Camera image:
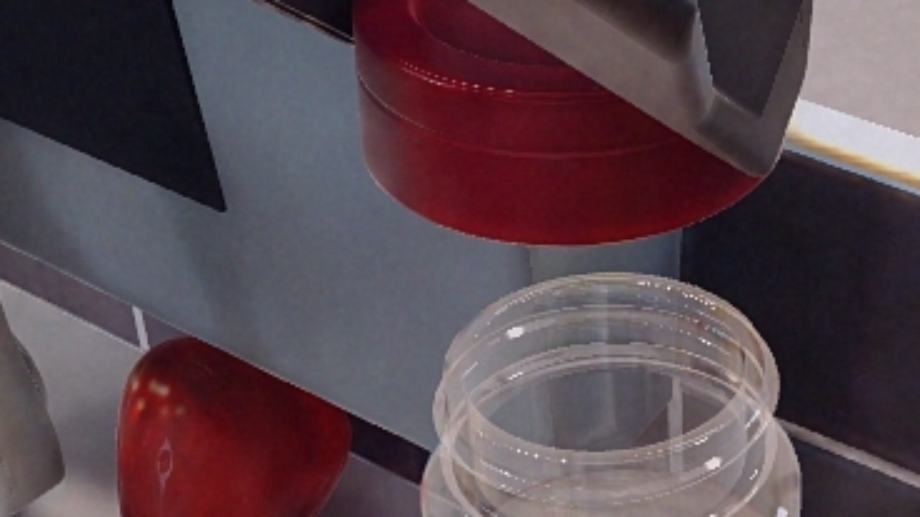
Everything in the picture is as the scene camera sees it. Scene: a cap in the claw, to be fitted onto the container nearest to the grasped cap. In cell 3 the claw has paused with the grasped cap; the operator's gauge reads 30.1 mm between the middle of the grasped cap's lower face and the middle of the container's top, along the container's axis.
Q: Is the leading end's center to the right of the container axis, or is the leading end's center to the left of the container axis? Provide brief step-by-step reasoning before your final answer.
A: Leading end at (574, 132), container at (603, 360)
Gap along the axis ≈ 30.1 mm
Pushed straight on, it lands at (587, 361)
Its miss has a component of 16.0 px to the left
Scale that way ≈ 8.8 px/mm
Offset = 16.0 / 8.8 = 1.8 mm
=> Left

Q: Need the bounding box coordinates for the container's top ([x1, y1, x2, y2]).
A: [441, 270, 766, 463]

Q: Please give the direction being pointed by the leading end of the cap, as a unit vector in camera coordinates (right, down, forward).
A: [0.01, 0.82, 0.57]

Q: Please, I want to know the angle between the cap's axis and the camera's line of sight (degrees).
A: 60

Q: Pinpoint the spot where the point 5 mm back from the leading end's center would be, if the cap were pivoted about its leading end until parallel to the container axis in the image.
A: (571, 90)

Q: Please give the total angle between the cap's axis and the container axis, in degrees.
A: 1
